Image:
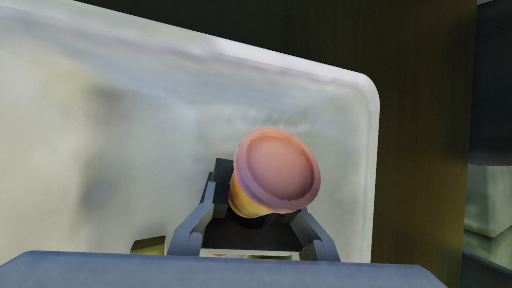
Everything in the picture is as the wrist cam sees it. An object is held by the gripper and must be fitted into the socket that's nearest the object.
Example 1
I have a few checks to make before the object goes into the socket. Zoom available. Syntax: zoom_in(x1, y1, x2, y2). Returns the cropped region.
zoom_in(180, 160, 290, 270)
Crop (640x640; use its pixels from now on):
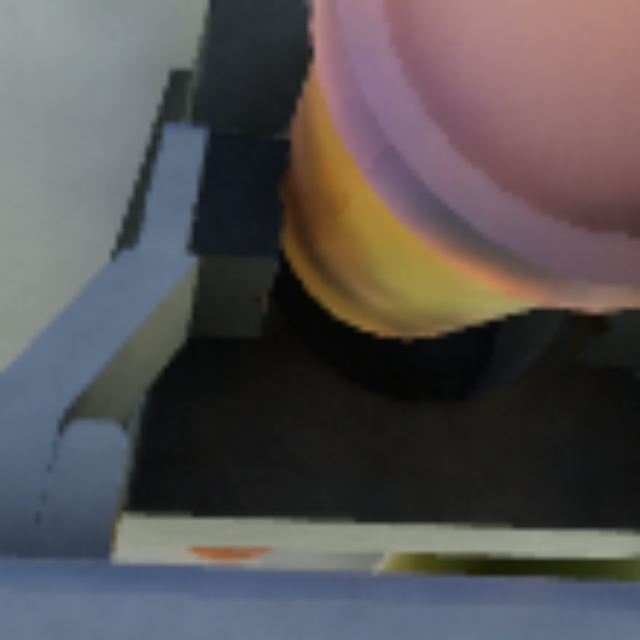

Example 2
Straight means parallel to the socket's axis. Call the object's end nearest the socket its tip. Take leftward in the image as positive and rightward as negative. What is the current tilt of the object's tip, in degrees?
3°

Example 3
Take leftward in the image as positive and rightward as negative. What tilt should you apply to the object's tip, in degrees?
-3°

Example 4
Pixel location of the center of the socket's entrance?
(422, 220)

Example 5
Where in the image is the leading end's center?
(401, 200)

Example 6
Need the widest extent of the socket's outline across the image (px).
343 px

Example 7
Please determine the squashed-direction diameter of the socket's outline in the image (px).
311 px

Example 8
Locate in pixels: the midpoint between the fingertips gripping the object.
(434, 172)

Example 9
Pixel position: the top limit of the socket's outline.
(424, 70)

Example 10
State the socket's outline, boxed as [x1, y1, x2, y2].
[255, 69, 577, 402]

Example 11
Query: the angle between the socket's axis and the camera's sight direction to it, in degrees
25 degrees

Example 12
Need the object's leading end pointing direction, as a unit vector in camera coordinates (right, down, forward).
[-0.35, 0.55, 0.76]

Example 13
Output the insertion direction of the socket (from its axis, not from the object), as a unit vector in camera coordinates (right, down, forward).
[-0.30, 0.58, 0.76]

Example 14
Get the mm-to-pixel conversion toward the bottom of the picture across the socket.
7.0

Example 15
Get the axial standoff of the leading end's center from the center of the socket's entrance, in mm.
7.2 mm

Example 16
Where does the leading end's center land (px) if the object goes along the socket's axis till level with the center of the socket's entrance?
(387, 219)

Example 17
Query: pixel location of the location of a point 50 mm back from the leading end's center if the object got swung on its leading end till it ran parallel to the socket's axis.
(540, 16)
